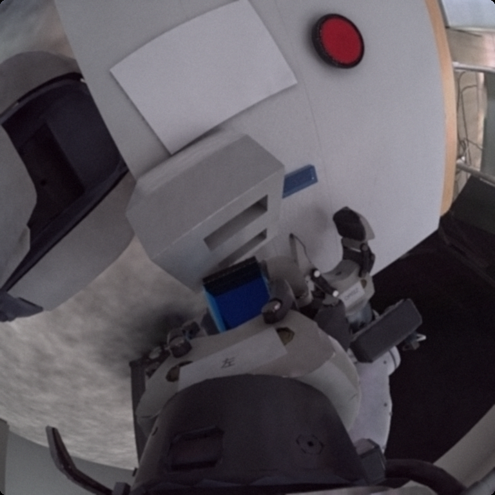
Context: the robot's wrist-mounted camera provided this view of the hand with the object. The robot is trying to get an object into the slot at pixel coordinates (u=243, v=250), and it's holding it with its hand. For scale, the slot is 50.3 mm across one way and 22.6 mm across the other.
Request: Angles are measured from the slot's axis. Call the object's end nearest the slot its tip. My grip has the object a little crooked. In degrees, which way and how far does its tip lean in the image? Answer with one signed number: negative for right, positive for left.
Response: -15°
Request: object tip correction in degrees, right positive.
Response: -15
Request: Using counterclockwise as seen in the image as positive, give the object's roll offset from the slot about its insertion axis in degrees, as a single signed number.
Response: 4
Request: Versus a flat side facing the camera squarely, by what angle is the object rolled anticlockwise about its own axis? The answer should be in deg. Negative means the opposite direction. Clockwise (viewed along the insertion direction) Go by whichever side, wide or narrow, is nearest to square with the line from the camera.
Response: 7
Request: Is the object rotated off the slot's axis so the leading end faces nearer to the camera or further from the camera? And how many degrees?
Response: further, 13°
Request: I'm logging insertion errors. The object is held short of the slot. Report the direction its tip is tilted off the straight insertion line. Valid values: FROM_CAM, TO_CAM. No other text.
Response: FROM_CAM
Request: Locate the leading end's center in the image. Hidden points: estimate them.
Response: (230, 270)
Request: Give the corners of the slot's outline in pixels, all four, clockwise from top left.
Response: (217, 263), (267, 227), (266, 238), (222, 271)
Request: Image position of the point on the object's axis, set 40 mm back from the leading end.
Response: (247, 314)
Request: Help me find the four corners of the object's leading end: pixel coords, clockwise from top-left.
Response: (201, 277), (254, 254), (258, 263), (209, 285)
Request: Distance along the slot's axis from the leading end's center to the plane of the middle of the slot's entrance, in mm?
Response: 7.9 mm
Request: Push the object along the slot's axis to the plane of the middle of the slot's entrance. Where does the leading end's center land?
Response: (225, 263)
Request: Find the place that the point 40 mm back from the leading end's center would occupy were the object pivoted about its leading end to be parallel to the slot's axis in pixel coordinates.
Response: (260, 308)
